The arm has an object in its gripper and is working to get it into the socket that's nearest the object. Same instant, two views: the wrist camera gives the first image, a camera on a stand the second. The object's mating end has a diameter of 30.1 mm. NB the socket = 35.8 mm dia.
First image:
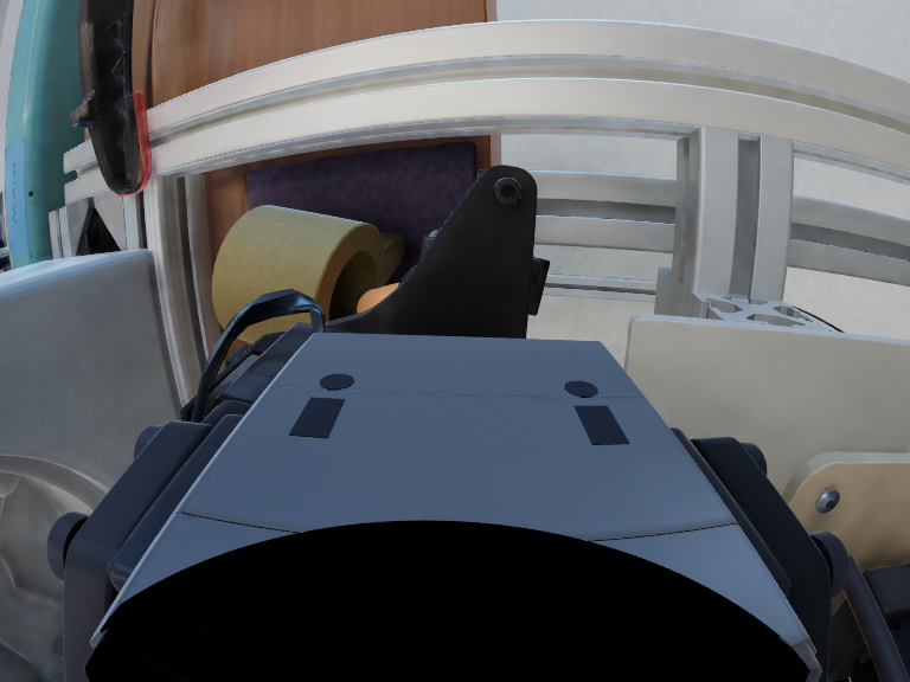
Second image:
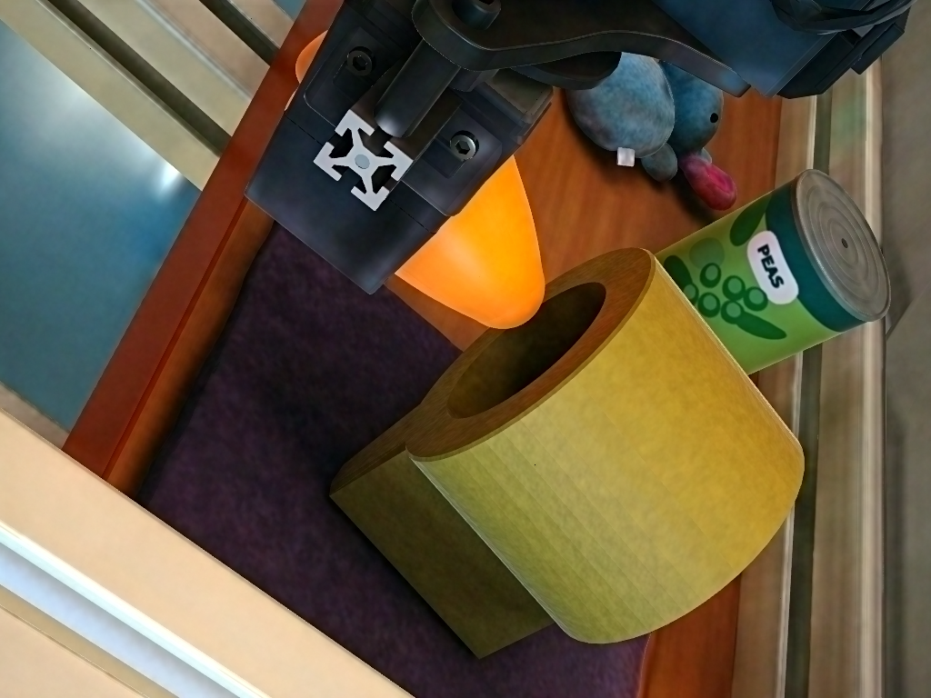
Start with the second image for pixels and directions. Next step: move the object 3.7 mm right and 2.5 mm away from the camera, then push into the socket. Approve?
Not yet. That move goes the wrong way. Tilt the object's back end 6° away from the camera, pivoting on its leading end. Move the object 3.7 mm left and 2.5 mm away from the camera. Then slide it straight in.
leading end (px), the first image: (360, 305)
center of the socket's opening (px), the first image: (354, 298)
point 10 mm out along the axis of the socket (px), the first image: (378, 305)
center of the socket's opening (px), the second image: (524, 348)
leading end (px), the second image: (526, 318)
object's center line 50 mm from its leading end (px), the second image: (351, 88)
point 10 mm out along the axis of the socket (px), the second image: (489, 306)
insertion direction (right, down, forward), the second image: [0.63, 0.74, 0.25]
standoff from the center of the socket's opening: 4.8 mm
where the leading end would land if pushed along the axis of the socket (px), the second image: (543, 338)
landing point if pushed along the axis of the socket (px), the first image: (348, 302)
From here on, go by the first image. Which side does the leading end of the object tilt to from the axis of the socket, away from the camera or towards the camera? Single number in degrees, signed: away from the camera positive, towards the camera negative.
6
